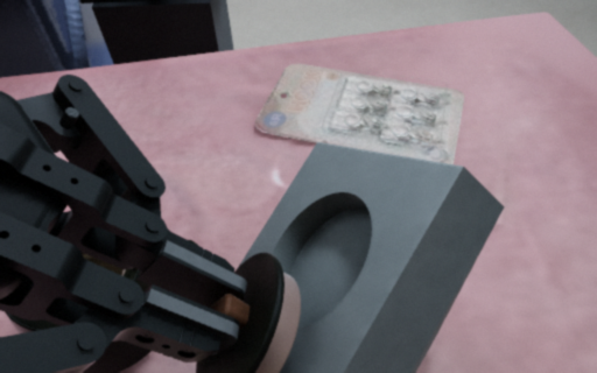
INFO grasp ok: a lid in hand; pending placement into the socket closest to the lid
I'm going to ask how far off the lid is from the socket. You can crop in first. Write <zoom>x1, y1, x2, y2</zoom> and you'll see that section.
<zoom>110, 83, 400, 373</zoom>
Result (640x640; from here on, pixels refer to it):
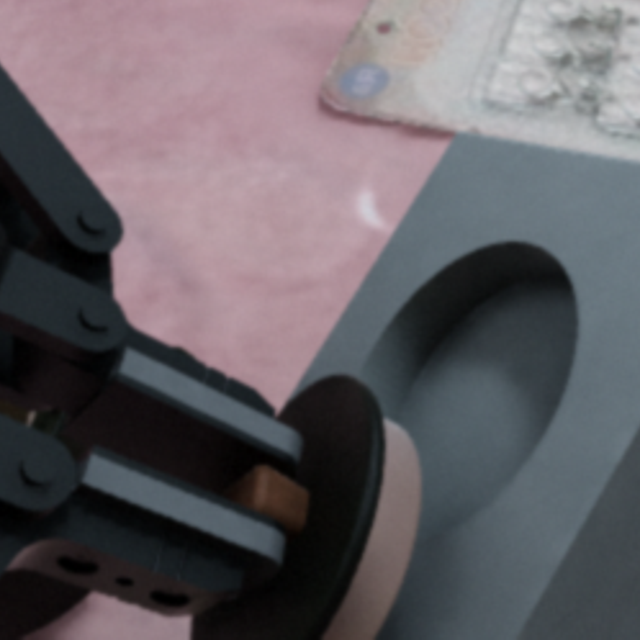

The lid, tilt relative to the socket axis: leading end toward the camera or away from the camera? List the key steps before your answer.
If it were straight, the lid would be seen about 56° from end-on
It's seen about 63° from end-on
Its tail end leans 63 - 56 = 7° away from the camera, so its leading end points toward the camera
So: Toward

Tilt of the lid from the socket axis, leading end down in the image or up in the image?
Up

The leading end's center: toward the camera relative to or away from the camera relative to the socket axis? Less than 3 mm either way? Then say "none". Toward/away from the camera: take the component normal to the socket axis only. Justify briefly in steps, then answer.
Leading end at [339, 553], socket at [449, 382]
Gap along the axis ≈ 7.0 mm
Pushed straight in, it lands at [367, 567]
Its miss has a component of 16.4 px toward the camera
Scale that way ≈ 3.01 px/mm
Offset = 16.4 / 3.01 = 5.4 mm
So: Toward
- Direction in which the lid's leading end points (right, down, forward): [0.80, 0.46, 0.39]
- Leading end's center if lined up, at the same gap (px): [424, 366]
